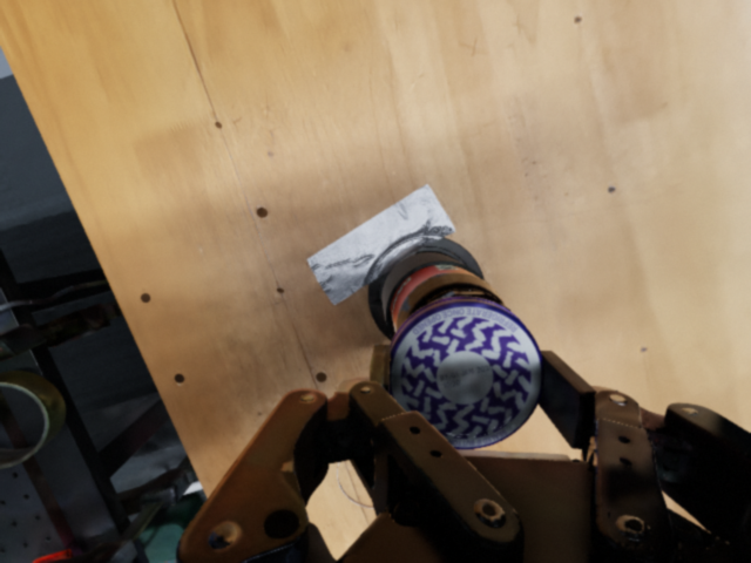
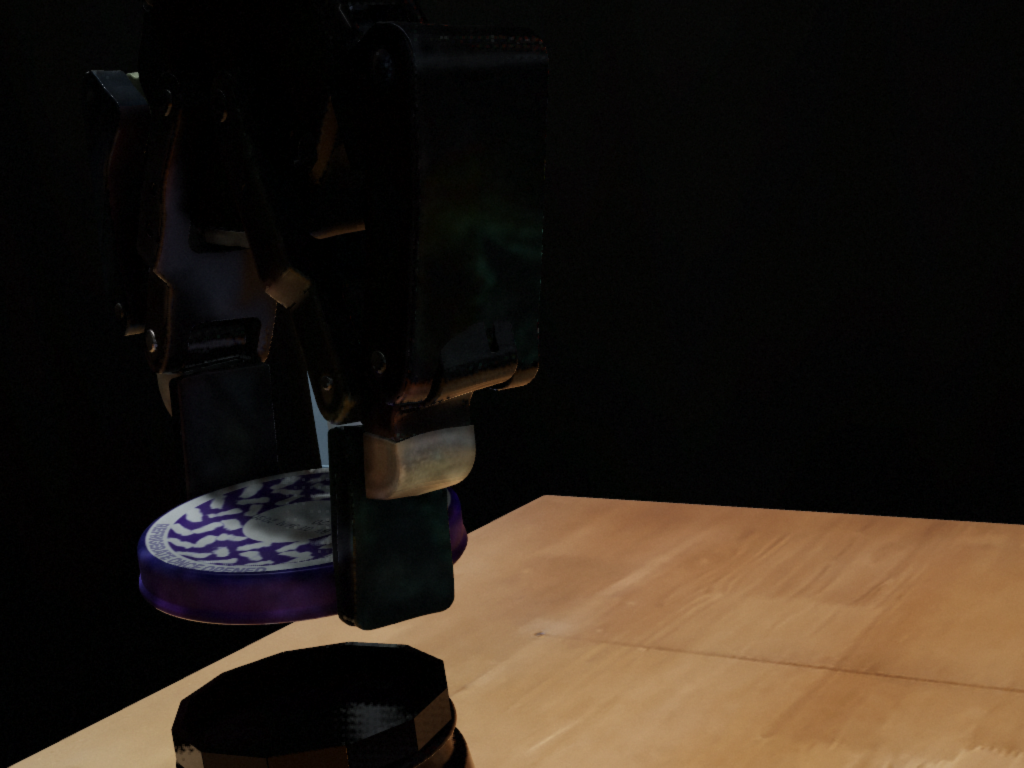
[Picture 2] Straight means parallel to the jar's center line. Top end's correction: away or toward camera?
away

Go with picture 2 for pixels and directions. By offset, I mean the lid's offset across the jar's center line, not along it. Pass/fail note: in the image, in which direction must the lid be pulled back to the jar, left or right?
Left

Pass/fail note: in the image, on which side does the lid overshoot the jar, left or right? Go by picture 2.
Right

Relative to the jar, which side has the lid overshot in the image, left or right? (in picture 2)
Right

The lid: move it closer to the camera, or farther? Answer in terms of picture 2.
Farther

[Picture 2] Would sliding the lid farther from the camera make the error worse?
No
